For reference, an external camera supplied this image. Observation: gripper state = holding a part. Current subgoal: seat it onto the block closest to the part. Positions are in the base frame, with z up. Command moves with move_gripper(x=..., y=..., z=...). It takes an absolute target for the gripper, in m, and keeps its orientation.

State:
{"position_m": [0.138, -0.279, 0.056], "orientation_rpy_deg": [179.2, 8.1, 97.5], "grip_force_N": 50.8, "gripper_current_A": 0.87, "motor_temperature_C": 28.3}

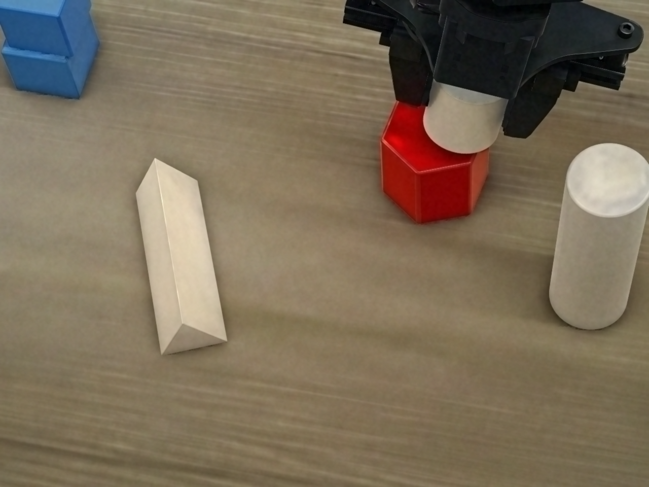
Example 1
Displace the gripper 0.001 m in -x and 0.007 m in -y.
move_gripper(x=0.137, y=-0.286, z=0.056)
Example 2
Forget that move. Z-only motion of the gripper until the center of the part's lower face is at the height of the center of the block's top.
move_gripper(x=0.138, y=-0.279, z=0.050)
